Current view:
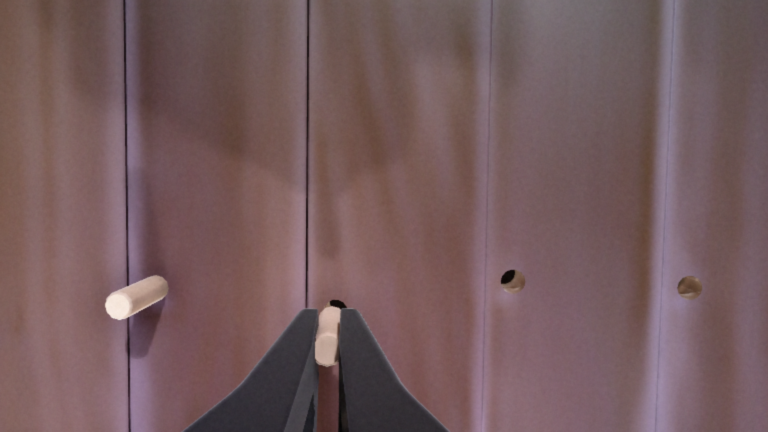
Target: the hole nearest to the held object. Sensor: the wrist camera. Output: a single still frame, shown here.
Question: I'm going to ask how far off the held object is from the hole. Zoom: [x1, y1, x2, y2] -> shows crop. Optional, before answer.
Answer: [260, 270, 370, 380]
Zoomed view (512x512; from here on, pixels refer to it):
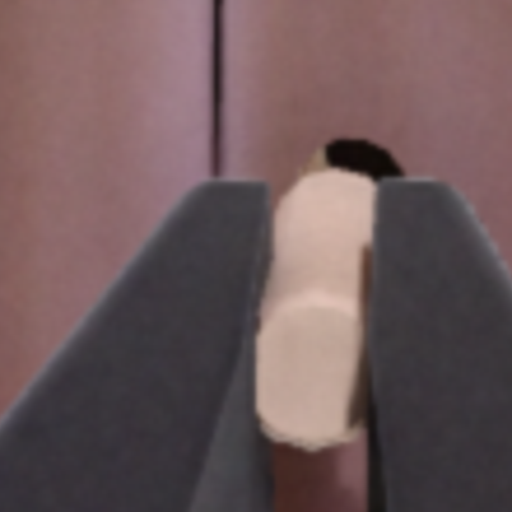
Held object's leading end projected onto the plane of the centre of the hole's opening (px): (358, 179)
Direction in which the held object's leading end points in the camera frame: [-0.06, 0.00, 1.00]
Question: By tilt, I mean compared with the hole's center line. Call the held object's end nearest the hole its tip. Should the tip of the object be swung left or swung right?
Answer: It should be swung right.
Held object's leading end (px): (335, 229)
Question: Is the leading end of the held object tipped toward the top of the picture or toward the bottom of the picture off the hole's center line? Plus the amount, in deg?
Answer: 4 degrees down
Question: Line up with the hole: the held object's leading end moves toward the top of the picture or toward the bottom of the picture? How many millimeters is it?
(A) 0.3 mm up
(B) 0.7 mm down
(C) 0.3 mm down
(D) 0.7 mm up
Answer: B
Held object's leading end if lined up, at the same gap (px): (328, 246)
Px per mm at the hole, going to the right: 20.7
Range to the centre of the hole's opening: 14.4 cm
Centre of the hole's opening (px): (351, 194)
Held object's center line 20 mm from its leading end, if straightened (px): (281, 352)
